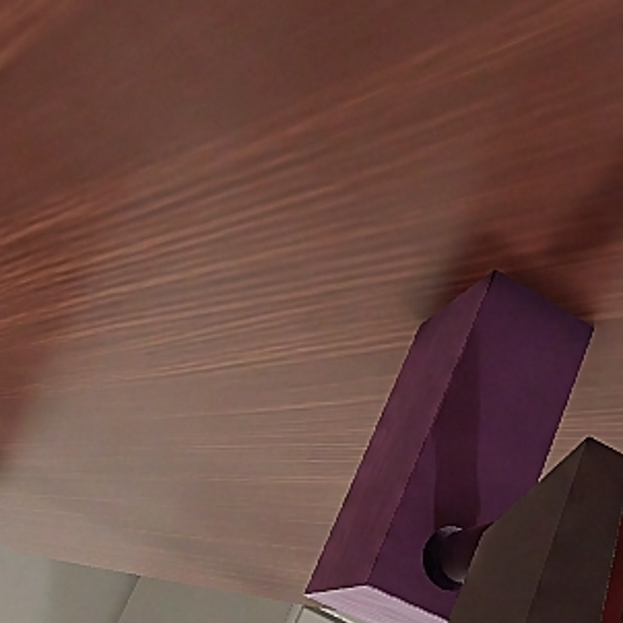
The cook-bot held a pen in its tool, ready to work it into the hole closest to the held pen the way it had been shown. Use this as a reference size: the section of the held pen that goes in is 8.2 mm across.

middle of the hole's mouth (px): [452, 558]
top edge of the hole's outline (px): [447, 527]
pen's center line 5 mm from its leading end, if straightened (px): [475, 554]
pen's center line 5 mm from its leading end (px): [472, 554]
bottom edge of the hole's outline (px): [458, 590]
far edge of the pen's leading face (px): [487, 551]
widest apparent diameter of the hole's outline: 64 px
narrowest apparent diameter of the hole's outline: 59 px
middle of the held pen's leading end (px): [462, 556]

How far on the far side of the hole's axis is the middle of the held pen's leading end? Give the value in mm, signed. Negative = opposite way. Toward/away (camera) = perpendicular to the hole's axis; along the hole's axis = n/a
0
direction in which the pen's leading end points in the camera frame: [-0.34, 0.15, 0.93]
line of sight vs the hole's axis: 23 degrees
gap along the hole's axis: 3 mm
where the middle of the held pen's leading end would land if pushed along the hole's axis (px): [454, 558]
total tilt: 6 degrees
